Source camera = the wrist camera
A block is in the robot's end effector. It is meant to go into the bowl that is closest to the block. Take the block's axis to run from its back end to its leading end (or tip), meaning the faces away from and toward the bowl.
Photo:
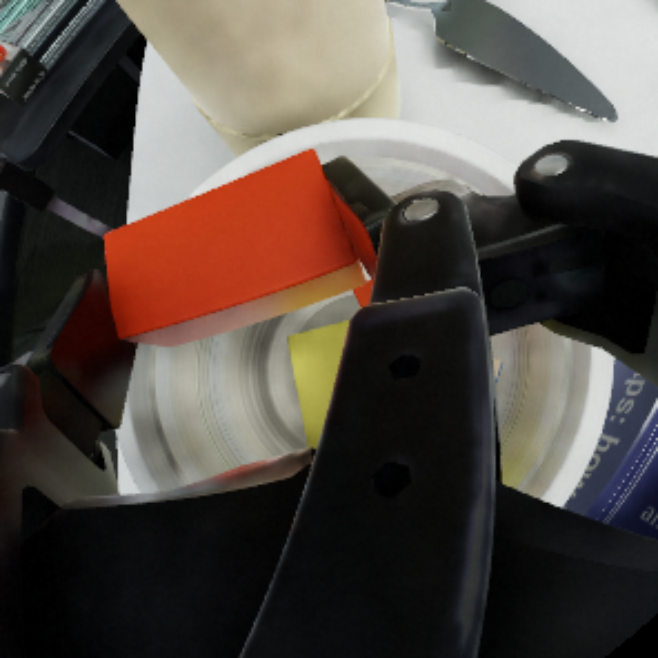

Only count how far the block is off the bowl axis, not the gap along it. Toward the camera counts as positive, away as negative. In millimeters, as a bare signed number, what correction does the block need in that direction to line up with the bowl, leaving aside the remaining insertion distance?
33.4
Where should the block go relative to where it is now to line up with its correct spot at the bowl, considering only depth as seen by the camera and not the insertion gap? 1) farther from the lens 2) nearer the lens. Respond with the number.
2
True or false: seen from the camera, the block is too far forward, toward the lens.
False
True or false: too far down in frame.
False
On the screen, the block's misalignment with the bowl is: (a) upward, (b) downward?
(a) upward
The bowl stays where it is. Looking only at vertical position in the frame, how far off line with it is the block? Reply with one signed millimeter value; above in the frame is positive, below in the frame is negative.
+11.2 mm
